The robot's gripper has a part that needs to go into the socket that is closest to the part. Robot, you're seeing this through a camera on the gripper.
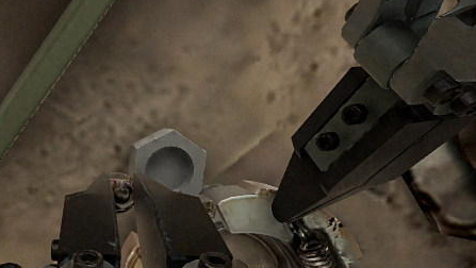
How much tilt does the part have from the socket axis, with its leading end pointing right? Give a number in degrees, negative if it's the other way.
-4
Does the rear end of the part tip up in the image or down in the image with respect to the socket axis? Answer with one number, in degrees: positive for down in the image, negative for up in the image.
-7
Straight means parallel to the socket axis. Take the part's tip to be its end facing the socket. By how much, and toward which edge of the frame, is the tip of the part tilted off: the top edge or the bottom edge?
7° toward the bottom edge
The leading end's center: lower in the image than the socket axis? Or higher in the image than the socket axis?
Lower
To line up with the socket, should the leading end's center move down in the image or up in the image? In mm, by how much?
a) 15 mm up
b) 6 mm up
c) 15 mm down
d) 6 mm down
b
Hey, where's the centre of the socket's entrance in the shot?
(169, 170)
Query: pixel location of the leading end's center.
(116, 193)
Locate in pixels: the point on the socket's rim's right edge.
(193, 170)
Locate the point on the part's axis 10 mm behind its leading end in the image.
(121, 195)
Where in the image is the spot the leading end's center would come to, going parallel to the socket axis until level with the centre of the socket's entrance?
(113, 184)
